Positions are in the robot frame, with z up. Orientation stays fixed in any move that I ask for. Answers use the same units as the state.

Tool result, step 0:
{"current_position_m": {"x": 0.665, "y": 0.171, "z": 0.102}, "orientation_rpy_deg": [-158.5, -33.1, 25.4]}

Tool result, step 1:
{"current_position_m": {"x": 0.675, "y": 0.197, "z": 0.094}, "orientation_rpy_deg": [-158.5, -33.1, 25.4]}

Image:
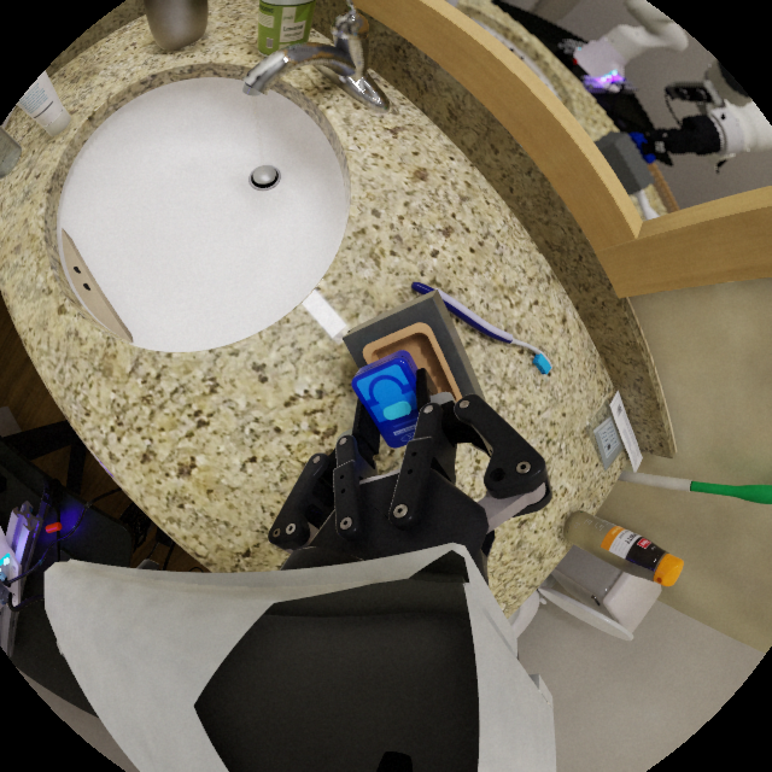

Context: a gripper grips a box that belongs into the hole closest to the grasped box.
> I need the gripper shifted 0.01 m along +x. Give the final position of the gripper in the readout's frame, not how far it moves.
{"x": 0.685, "y": 0.197, "z": 0.094}
